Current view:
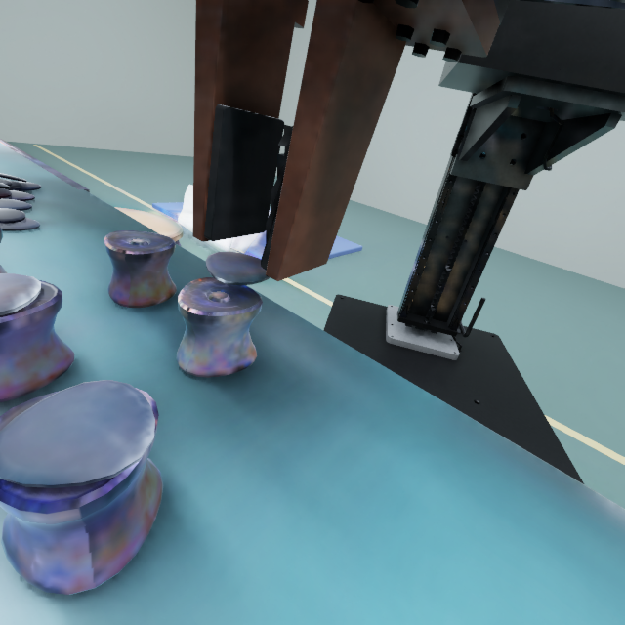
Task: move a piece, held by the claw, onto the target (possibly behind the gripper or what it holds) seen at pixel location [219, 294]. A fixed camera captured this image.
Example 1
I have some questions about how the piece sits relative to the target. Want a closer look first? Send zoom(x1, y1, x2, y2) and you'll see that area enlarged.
zoom(140, 200, 310, 370)
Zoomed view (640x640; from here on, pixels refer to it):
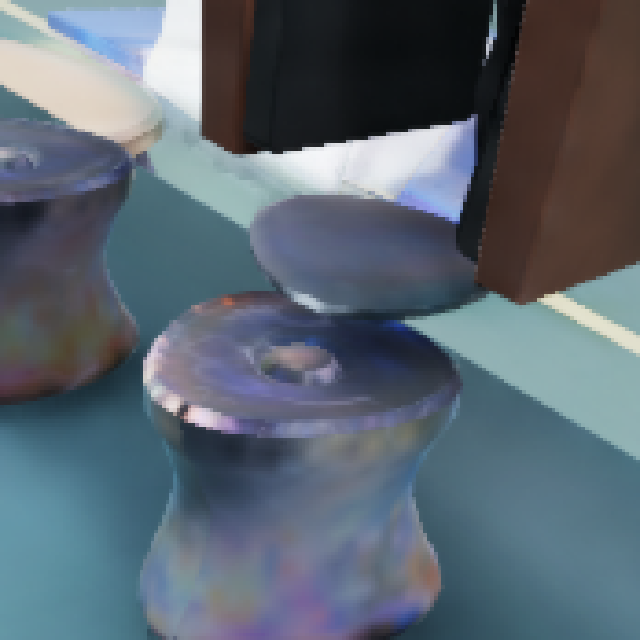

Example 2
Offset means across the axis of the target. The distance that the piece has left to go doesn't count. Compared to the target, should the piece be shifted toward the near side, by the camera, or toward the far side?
Toward the near side, 6.2 mm.

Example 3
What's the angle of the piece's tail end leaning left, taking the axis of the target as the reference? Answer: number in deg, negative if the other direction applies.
-2

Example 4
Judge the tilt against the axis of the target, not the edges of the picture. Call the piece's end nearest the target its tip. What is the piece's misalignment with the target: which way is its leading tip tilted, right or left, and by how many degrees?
Left, 2 degrees

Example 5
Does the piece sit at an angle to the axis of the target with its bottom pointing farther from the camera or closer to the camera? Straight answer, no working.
Farther

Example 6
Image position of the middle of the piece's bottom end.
[373, 261]

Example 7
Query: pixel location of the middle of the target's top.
[301, 354]

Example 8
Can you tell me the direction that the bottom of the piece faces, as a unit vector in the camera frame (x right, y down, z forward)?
[-0.22, 0.84, 0.50]

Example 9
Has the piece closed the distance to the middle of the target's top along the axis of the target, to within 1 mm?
No

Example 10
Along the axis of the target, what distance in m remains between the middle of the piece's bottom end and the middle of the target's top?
0.0056 m

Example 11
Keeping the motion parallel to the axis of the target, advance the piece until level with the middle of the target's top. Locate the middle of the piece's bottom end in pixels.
[368, 325]

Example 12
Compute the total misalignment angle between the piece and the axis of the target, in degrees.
3
